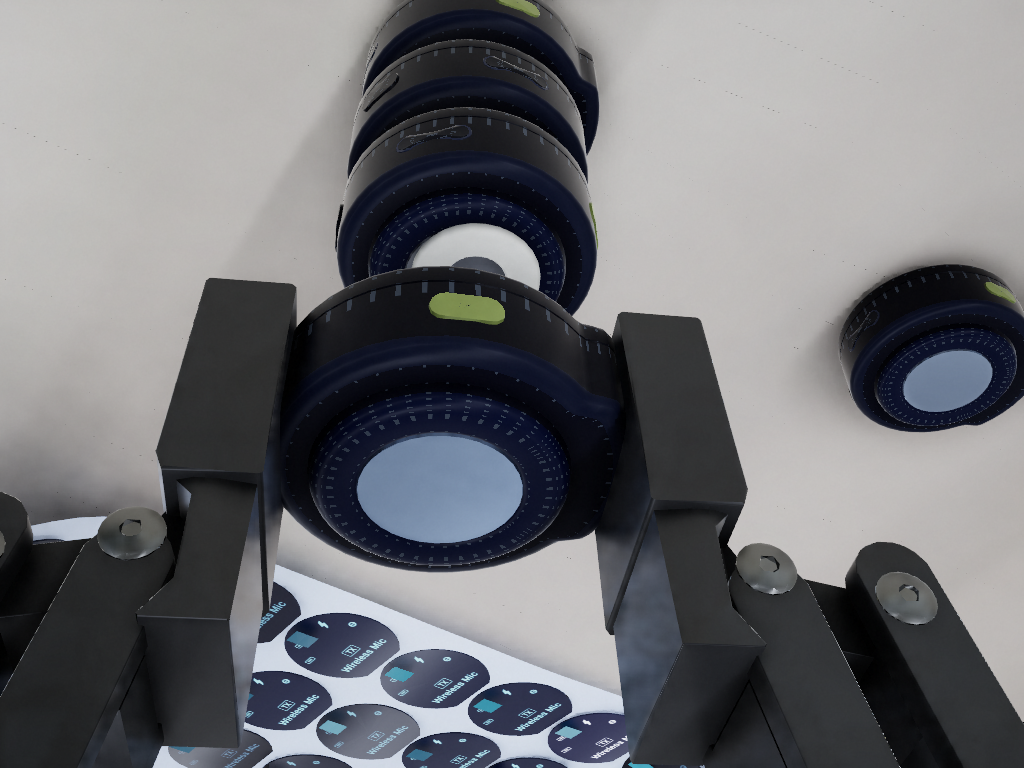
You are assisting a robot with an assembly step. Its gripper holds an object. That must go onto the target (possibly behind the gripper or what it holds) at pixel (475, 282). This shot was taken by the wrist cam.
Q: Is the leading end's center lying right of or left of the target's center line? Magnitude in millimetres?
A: 2.3 mm left

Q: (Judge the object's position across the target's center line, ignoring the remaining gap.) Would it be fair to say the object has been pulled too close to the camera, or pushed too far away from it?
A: pulled

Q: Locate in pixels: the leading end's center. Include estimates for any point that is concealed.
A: [451, 390]

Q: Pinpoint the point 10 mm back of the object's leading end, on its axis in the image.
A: [451, 473]

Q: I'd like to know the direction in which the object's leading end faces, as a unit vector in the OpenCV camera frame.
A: [-0.04, -0.70, 0.71]

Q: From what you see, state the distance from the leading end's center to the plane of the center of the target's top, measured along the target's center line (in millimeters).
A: 22.8

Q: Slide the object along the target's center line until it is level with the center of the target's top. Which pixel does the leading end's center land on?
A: [455, 237]

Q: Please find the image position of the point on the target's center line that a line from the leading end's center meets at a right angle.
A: [475, 436]
